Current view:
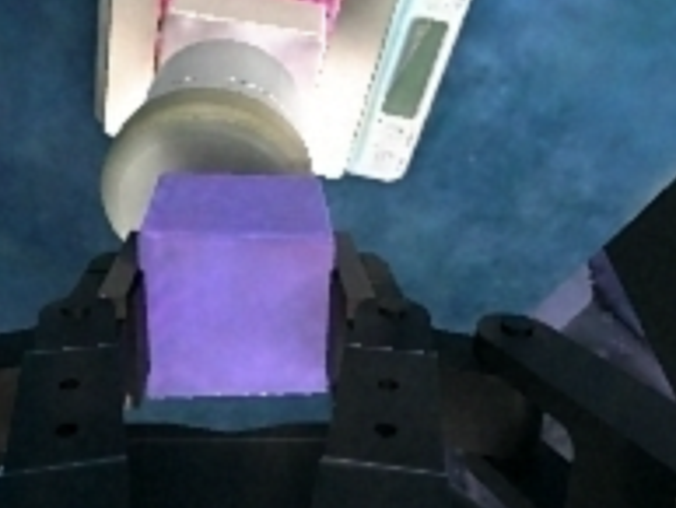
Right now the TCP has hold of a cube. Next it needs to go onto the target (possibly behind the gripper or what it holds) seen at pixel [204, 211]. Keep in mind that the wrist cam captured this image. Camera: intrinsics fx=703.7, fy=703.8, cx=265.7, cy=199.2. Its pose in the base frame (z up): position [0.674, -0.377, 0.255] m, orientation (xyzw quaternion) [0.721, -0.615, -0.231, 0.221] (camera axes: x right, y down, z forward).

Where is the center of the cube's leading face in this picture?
(240, 241)
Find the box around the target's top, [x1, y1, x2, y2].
[107, 127, 301, 281]
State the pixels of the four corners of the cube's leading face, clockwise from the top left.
(156, 172), (321, 170), (317, 306), (165, 308)
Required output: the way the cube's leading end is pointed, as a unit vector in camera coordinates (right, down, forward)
[-0.02, -0.38, 0.92]
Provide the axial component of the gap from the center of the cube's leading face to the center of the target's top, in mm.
10.5 mm
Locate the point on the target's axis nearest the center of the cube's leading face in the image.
(199, 238)
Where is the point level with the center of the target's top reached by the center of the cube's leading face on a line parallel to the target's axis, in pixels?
(244, 214)
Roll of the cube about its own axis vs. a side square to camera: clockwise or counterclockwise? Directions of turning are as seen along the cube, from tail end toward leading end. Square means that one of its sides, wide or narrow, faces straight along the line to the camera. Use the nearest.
counterclockwise
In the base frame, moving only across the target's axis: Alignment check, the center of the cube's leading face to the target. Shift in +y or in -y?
+y
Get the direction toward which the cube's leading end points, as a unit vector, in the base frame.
[-0.26, 0.04, -0.96]
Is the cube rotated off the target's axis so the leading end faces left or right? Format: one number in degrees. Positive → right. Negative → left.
-2
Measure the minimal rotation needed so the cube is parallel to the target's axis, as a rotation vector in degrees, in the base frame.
[-2, -15, 0]
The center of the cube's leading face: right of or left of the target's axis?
right
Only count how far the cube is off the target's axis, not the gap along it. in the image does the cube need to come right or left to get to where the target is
left
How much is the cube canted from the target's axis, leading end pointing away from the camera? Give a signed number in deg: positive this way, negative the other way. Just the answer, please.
+15
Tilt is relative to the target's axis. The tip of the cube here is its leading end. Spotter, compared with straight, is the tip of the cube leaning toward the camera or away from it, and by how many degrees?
Away from the camera, 15°
